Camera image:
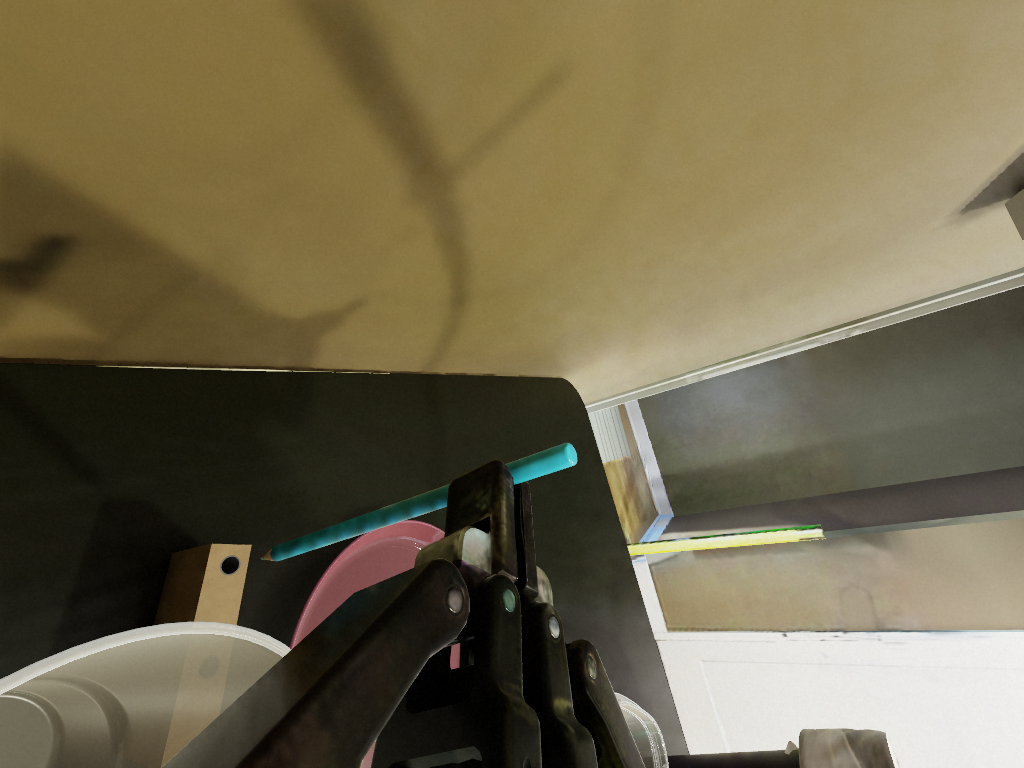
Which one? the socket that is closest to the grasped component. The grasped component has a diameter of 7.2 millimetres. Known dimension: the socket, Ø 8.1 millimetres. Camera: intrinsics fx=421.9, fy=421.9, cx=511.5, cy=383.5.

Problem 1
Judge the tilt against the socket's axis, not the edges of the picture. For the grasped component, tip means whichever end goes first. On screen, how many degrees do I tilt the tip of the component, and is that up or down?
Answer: 4°, up
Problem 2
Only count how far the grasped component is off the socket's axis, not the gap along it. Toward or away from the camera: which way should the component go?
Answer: Toward the camera
